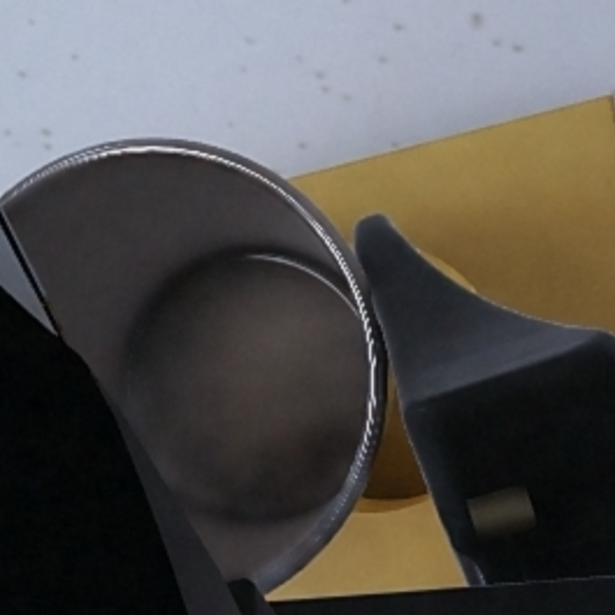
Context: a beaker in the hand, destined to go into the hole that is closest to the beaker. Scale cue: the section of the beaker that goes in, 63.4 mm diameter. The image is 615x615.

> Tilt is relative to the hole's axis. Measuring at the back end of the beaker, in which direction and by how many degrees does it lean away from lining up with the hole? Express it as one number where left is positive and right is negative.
-4°
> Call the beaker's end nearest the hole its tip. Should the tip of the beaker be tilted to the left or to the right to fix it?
The tip should be tilted to the right.
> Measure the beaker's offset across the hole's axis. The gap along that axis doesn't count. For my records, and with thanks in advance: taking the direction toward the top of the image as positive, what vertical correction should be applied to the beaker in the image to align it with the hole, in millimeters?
+2 mm
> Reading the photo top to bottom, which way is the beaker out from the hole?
Toward the bottom
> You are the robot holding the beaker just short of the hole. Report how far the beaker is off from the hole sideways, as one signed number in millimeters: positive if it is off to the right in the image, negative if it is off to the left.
-22 mm
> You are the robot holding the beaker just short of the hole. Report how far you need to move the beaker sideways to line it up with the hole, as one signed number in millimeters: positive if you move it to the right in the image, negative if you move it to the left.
+22 mm
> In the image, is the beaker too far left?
Yes
